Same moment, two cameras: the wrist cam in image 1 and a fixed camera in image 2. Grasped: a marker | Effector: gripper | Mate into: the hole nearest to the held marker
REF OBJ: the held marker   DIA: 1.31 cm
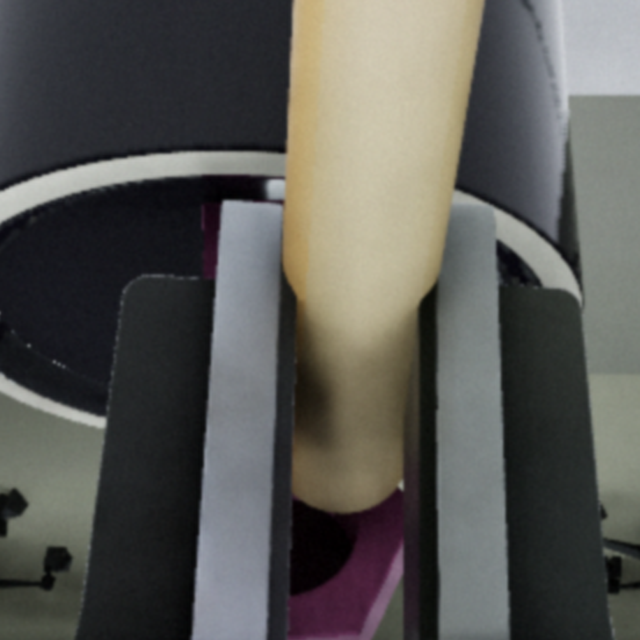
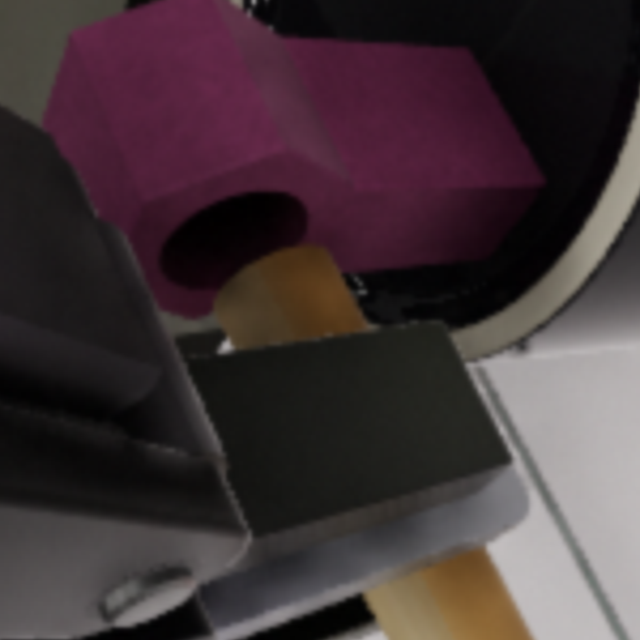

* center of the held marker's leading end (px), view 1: (341, 450)
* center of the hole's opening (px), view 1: (281, 519)
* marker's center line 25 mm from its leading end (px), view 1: (355, 316)
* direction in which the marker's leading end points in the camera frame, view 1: [-0.06, 0.52, 0.86]
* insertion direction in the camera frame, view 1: [-0.03, 0.43, 0.90]
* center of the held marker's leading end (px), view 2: (272, 284)
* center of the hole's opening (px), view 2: (235, 242)
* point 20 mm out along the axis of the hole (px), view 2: (315, 420)
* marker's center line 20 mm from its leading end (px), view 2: (362, 452)
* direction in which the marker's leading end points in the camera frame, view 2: [-0.47, -0.83, 0.29]
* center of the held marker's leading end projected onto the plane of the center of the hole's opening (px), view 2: (269, 276)
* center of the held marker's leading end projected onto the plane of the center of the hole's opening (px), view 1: (341, 454)
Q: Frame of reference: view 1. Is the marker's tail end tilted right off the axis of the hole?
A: yes
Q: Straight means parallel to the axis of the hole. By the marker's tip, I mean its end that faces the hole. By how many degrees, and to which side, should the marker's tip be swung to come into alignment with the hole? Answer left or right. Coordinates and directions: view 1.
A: 2 degrees, right
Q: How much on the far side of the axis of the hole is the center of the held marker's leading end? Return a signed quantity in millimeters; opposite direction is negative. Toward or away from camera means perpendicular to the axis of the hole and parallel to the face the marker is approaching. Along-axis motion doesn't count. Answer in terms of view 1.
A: 6.6
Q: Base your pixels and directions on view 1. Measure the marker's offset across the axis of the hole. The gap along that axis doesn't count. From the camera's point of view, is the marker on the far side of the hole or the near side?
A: The far side
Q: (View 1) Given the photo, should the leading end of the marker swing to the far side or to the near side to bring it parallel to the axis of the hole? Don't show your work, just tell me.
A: far side
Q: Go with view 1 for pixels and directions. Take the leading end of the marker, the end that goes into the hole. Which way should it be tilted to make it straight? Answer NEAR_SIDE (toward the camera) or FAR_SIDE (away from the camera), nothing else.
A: FAR_SIDE
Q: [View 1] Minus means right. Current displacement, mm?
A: -5.8 mm
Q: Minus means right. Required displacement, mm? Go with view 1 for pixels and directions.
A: 5.8 mm
